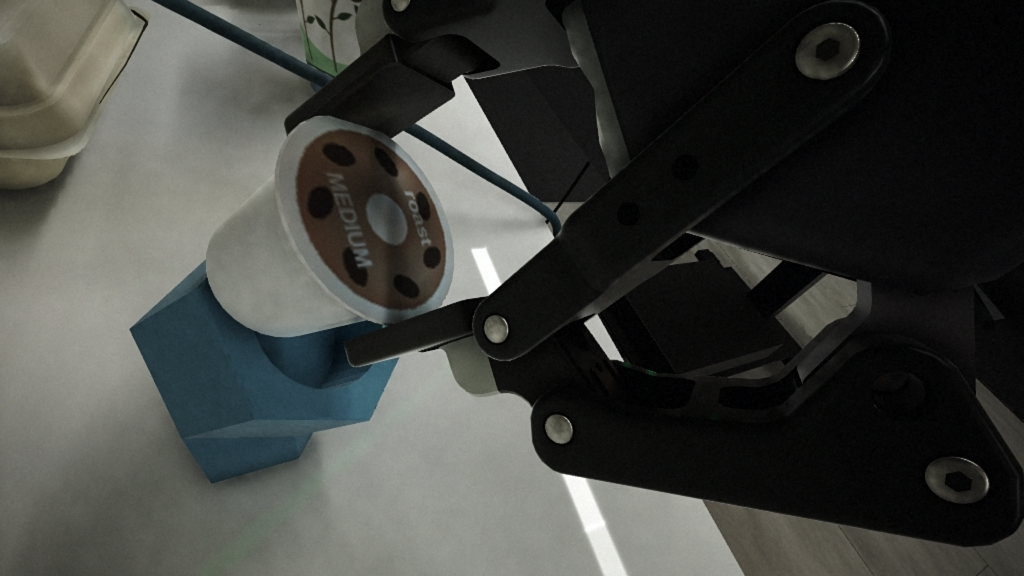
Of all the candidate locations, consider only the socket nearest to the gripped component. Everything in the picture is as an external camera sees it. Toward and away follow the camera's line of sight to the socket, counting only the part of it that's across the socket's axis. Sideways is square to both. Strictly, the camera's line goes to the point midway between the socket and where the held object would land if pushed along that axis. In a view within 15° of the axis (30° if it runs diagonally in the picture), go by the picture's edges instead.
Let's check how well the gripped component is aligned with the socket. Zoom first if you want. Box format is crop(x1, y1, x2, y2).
crop(20, 20, 490, 490)
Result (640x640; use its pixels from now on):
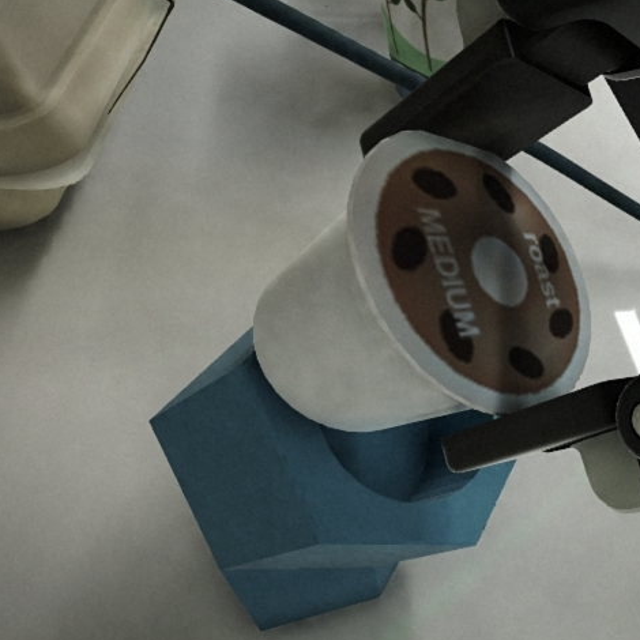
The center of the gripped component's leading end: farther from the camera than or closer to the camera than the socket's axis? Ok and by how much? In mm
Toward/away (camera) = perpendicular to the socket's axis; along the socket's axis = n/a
9.5 mm closer
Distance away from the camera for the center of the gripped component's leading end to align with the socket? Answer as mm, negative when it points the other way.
+9.5
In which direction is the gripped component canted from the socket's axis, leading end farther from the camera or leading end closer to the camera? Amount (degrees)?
1° closer
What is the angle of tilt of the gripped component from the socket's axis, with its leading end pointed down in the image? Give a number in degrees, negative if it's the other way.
-1
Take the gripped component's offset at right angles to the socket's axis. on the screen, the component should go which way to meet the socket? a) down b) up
a
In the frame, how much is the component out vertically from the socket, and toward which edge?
17.4 mm, toward the top edge
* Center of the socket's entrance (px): (416, 404)
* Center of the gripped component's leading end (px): (348, 346)
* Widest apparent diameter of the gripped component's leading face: 189 px
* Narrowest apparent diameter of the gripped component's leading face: 155 px
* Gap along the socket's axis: 2.6 mm
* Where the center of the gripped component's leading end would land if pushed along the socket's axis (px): (341, 350)
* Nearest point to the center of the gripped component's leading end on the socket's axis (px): (423, 401)
